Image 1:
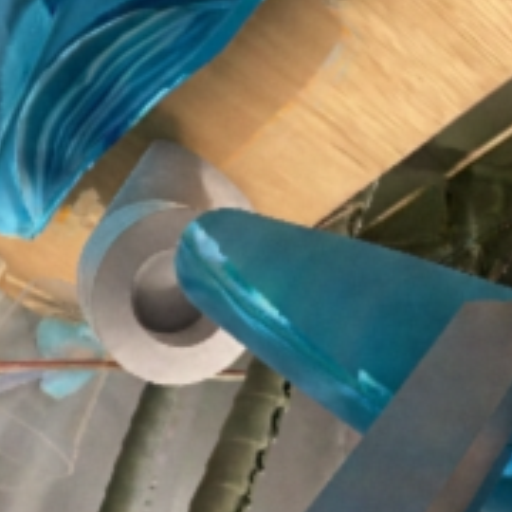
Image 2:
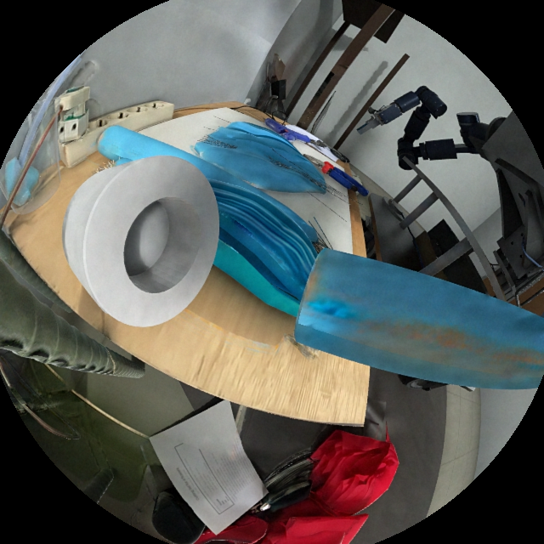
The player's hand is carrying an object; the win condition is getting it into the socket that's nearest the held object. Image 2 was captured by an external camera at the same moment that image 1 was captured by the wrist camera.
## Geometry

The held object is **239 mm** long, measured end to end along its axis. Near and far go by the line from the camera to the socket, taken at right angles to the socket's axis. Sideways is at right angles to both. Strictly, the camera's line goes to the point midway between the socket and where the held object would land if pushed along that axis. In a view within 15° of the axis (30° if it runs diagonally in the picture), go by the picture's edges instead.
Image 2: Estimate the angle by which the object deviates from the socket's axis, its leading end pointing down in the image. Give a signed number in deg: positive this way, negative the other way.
+1
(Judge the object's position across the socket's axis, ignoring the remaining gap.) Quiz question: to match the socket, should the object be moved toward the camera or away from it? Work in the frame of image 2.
Toward it
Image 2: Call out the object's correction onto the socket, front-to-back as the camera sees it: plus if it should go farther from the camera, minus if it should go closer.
-21 mm
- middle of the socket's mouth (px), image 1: (180, 298)
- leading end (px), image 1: (228, 263)
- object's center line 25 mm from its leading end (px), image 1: (254, 276)
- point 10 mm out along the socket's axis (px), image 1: (187, 303)
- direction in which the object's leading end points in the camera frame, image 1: [-0.46, -0.21, 0.86]
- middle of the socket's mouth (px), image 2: (167, 245)
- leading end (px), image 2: (310, 293)
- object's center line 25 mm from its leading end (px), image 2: (373, 311)
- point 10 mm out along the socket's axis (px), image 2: (183, 250)
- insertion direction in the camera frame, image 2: [-0.91, -0.27, 0.32]
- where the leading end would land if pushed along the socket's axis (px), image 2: (198, 258)
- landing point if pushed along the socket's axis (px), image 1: (184, 243)
